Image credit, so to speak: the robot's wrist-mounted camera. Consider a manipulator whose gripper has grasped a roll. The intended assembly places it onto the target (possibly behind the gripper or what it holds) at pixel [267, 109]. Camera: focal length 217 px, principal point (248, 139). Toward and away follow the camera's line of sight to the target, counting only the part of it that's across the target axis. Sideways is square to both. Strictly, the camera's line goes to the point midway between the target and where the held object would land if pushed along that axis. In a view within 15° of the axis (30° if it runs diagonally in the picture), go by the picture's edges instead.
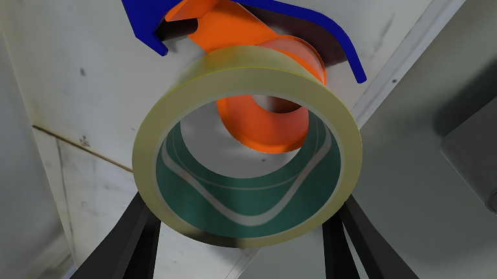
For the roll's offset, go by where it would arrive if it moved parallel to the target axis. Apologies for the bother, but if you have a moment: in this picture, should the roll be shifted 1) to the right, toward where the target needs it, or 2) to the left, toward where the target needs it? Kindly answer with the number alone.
1
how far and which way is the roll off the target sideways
6.6 mm left
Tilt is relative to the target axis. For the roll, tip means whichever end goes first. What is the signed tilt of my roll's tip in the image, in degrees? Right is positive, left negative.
-16°
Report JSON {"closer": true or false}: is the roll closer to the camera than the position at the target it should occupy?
{"closer": false}
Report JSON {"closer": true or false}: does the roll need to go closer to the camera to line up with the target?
{"closer": true}
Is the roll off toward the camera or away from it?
away
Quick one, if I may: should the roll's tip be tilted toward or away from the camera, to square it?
Toward
